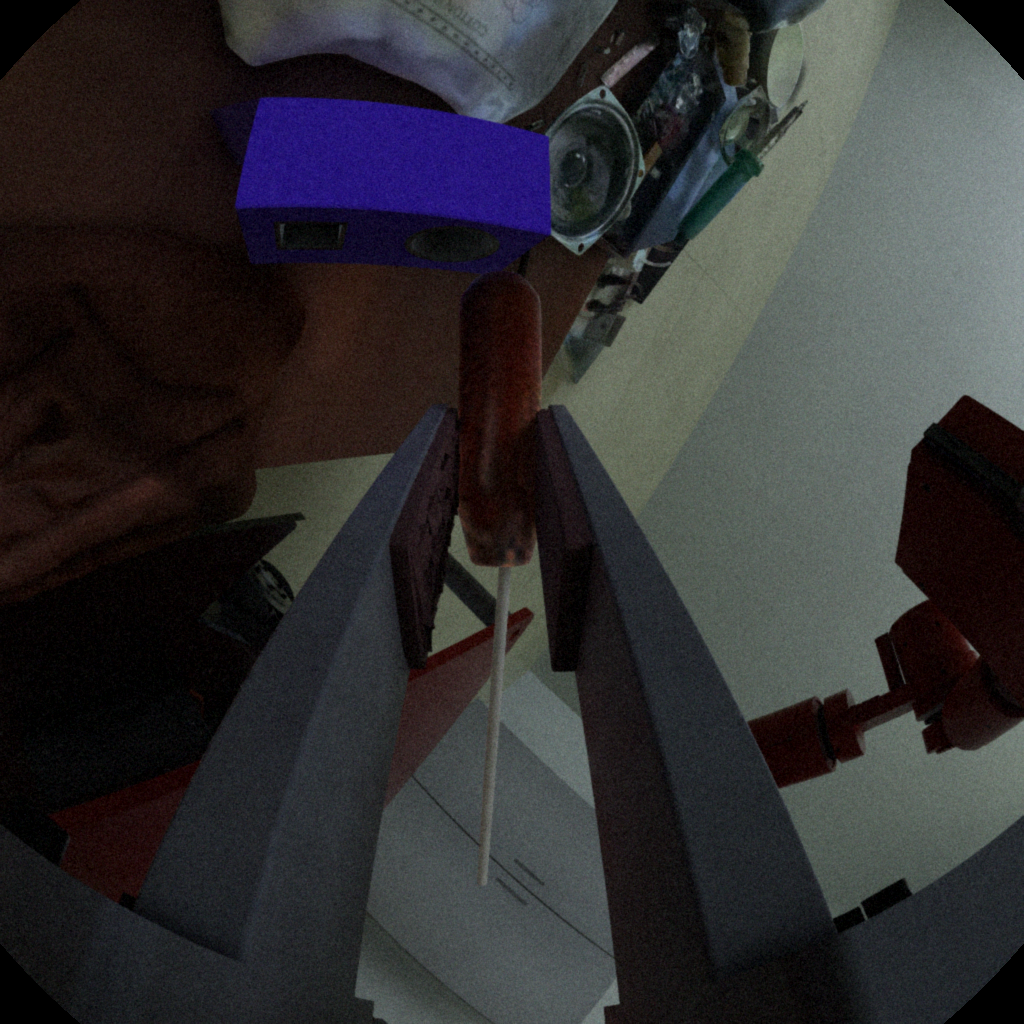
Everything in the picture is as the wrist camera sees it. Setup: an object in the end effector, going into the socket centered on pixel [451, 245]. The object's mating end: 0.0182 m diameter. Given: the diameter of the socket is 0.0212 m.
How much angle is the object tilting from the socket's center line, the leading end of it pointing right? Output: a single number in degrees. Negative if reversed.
1
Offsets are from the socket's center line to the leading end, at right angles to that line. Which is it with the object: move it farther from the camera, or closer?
Move it farther from the camera, 14.7 mm.
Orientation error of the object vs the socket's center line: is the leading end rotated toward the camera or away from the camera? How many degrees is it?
11 deg away
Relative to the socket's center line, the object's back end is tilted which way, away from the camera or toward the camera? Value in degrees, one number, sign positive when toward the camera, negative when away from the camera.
11
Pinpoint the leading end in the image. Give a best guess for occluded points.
(500, 281)
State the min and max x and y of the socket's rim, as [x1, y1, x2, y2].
[411, 229, 492, 259]
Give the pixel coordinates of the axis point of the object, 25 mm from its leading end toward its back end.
(498, 382)
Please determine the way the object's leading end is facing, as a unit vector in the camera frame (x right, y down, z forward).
[0.01, -1.00, 0.03]
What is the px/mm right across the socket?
3.8
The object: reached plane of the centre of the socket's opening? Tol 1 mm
no
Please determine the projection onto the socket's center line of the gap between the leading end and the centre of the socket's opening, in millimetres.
15.6
